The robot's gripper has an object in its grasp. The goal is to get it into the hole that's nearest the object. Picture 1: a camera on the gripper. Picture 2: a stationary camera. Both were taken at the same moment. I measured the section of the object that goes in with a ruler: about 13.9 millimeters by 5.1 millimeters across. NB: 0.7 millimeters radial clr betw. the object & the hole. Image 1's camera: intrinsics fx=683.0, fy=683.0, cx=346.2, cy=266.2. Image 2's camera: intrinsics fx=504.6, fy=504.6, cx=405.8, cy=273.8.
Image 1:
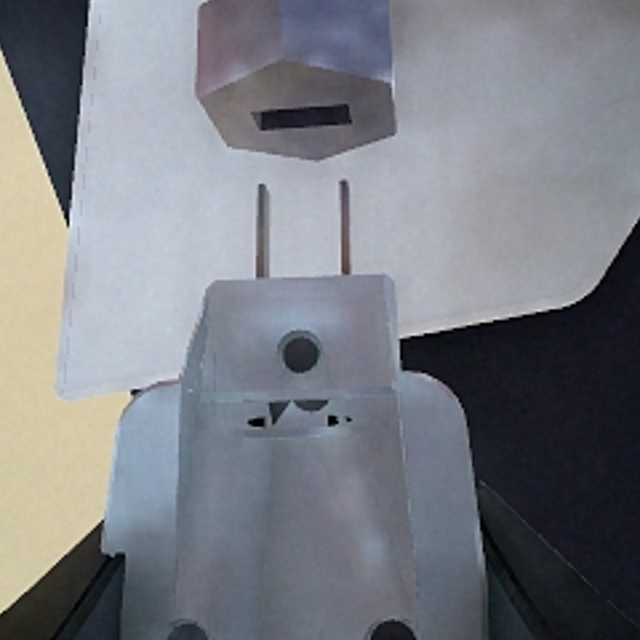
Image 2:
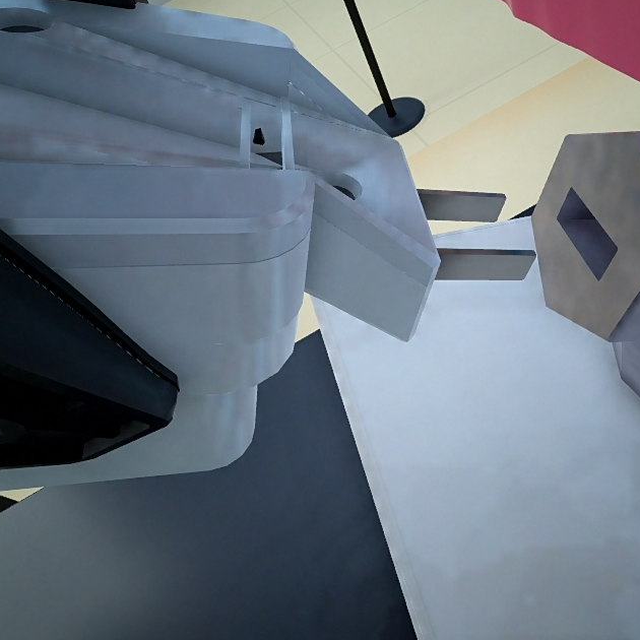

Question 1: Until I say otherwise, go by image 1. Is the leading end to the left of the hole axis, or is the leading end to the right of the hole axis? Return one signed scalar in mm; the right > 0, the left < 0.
0
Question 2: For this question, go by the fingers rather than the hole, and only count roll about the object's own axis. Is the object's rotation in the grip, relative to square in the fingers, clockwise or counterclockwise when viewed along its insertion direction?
Counterclockwise
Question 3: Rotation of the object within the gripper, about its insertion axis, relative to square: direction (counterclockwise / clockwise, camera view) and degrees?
counterclockwise, 5.9°
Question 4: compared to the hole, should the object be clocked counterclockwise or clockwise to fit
counterclockwise
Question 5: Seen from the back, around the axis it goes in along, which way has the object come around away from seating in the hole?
Clockwise
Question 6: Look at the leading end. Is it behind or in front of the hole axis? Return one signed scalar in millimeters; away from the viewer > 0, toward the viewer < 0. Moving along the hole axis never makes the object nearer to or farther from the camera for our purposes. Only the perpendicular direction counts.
1
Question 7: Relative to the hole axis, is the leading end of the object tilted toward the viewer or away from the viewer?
Away
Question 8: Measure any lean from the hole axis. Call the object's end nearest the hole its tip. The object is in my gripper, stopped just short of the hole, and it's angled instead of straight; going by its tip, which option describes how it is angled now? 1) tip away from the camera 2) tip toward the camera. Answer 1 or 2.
1
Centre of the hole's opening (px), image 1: (302, 117)
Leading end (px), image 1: (304, 187)
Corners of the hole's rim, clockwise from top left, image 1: (250, 111), (348, 104), (352, 123), (259, 130)
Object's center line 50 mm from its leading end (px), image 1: (306, 530)
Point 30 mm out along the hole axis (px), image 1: (304, 301)
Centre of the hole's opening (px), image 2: (584, 232)
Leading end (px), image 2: (514, 235)
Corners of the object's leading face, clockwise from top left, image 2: (505, 192), (538, 255), (524, 281), (494, 217)
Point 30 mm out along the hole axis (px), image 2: (395, 231)
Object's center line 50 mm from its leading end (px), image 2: (141, 224)
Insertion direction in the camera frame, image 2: [0.96, -0.02, 0.27]
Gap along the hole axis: 12 mm
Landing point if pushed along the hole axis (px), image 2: (583, 235)
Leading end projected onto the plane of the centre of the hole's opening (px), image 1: (303, 119)
